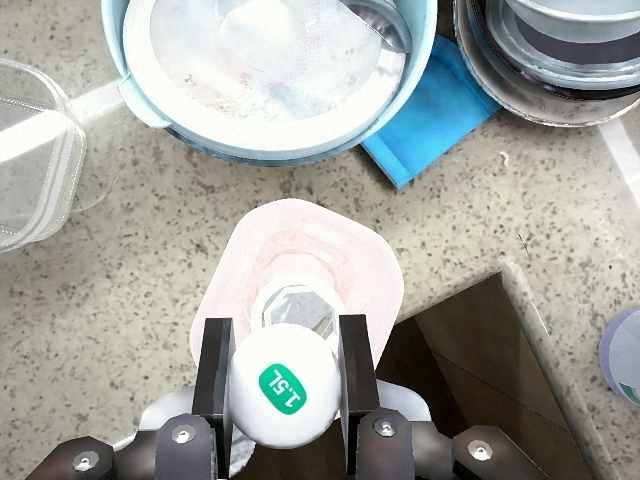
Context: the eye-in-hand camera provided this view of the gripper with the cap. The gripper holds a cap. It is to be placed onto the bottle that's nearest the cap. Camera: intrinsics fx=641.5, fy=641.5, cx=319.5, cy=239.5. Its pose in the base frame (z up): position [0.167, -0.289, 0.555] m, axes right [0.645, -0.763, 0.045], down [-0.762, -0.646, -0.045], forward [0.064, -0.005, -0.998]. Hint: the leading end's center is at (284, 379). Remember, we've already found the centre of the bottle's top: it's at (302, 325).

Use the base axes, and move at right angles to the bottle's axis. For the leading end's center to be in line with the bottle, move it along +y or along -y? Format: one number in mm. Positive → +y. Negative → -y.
4
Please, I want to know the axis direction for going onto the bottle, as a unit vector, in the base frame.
[0.00, 0.00, -1.00]
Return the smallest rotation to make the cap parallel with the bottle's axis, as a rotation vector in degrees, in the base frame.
[2, -1, 0]
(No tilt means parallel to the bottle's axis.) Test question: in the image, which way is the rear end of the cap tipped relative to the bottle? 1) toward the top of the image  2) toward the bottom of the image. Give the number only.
1
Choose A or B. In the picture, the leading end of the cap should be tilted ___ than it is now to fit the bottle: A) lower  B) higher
B
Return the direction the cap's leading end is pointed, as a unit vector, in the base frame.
[-0.02, -0.03, -1.00]
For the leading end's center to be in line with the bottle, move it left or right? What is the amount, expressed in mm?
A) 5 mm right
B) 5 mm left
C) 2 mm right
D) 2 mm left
A
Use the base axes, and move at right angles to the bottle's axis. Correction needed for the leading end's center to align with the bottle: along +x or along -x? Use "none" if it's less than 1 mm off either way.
+x
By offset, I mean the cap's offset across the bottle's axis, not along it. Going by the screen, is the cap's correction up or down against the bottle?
The correction is up on the screen.
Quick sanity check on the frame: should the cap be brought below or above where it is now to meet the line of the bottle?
Above
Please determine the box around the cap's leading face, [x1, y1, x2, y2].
[228, 323, 340, 435]
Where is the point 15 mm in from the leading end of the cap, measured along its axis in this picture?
(283, 386)
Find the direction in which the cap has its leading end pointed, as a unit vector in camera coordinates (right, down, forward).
[-0.04, 0.08, 1.00]
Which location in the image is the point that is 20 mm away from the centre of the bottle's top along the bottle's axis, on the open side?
(304, 331)
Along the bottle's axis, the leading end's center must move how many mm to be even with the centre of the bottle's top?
Unclear when looking along the axis: probably 5 to 26 mm. A look from the side would help.
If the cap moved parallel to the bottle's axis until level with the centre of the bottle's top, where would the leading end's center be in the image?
(285, 367)
